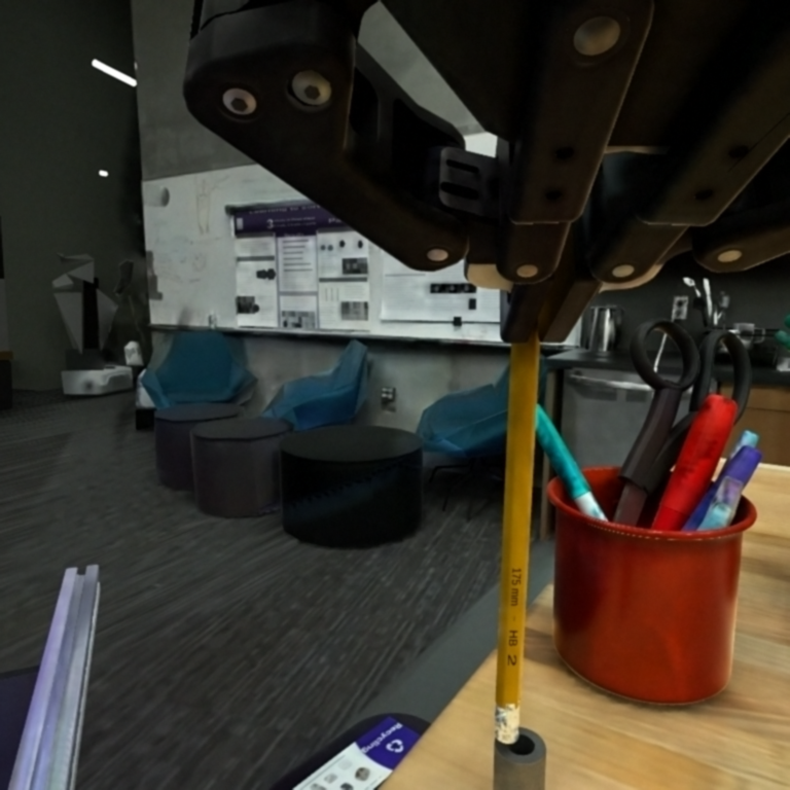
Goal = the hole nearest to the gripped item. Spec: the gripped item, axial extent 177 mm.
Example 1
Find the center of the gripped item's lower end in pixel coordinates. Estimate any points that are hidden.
(506, 734)
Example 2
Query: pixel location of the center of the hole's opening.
(520, 744)
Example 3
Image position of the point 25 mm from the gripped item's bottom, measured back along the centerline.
(509, 665)
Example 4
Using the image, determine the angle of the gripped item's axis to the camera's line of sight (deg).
50.1
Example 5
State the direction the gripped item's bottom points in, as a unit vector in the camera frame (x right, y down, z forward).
[0.00, 0.98, 0.20]
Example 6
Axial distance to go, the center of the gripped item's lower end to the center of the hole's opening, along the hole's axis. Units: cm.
0.40 cm
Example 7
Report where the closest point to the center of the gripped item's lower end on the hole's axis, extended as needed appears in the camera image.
(520, 733)
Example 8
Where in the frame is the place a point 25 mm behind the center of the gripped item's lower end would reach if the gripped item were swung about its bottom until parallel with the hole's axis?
(508, 664)
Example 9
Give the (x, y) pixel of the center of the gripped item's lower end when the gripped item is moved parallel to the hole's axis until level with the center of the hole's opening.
(506, 746)
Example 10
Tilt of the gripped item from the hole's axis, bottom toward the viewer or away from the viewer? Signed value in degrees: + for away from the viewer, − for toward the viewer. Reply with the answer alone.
1.3
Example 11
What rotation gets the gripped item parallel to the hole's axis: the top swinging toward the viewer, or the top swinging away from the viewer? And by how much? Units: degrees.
1.3° away
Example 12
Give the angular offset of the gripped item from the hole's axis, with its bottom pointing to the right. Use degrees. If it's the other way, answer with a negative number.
-0.9
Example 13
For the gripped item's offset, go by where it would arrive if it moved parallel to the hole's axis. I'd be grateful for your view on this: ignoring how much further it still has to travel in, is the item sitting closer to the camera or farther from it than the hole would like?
closer
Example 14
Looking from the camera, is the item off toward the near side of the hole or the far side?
Near side
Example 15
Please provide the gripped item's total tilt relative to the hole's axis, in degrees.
1.6
